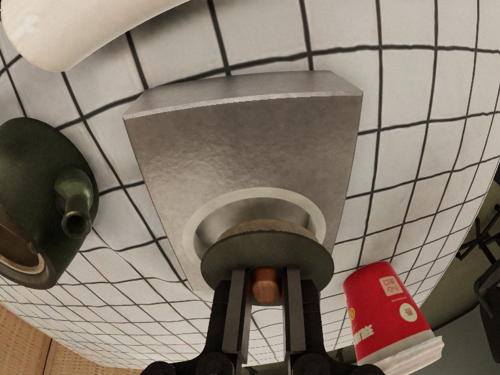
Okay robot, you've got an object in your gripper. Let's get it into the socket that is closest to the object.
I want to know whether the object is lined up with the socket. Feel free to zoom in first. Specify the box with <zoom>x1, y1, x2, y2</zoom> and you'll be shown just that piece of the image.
<zoom>140, 110, 380, 350</zoom>
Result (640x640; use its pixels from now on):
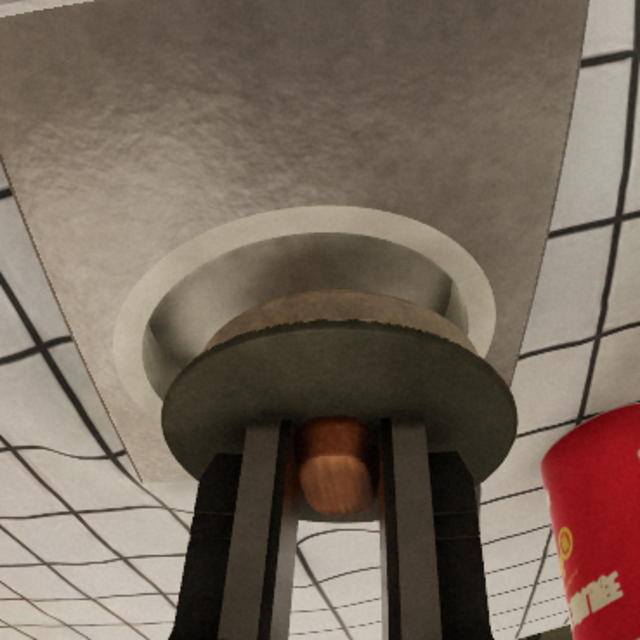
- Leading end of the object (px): (340, 388)
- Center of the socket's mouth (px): (308, 358)
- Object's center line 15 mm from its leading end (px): (338, 458)
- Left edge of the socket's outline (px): (148, 380)
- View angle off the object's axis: 53°
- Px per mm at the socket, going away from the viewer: 3.3
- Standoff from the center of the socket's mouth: 0.0076 m
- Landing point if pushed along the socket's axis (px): (334, 356)
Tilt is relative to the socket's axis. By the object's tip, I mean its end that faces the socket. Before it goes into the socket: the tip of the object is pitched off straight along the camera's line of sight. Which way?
Away from the lens
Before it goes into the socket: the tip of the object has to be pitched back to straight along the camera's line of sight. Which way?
Toward the lens
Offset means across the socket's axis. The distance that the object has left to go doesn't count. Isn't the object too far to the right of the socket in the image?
Yes
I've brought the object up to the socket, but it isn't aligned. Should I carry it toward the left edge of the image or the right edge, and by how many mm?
The left edge, 4.9 mm
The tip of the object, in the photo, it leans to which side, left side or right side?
right
